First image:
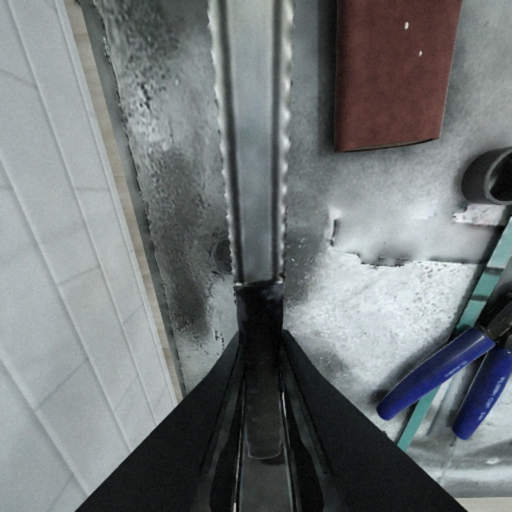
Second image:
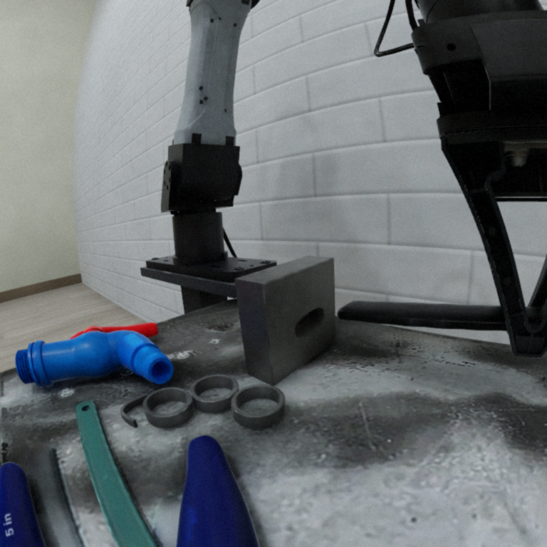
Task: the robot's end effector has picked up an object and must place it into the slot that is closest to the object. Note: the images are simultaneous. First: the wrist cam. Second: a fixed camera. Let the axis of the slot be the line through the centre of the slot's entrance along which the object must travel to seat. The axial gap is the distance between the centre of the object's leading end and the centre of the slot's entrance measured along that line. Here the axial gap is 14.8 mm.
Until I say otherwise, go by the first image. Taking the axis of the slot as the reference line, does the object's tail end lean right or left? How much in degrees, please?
0°

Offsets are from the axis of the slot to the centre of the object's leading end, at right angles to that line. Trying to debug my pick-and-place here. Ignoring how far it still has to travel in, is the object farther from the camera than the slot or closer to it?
Closer

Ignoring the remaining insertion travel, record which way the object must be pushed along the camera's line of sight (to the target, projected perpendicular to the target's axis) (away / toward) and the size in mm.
Away, 8 mm

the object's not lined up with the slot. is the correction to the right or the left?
to the right

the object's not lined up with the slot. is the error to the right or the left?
to the left

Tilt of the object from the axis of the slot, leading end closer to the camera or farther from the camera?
farther
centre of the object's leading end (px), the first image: (264, 453)
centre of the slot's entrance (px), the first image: (276, 453)
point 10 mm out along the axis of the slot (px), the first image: (276, 444)
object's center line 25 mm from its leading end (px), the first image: (263, 433)
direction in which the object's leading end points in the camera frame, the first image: [0.03, 0.91, 0.41]
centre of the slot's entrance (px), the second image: (310, 322)
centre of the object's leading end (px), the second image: (344, 309)
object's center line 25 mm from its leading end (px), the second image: (390, 312)
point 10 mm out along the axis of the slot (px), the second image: (326, 326)
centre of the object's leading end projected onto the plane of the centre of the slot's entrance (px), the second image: (319, 304)
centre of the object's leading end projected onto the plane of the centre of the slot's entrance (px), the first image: (264, 467)

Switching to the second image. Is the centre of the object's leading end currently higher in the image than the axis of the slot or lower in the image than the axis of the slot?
higher
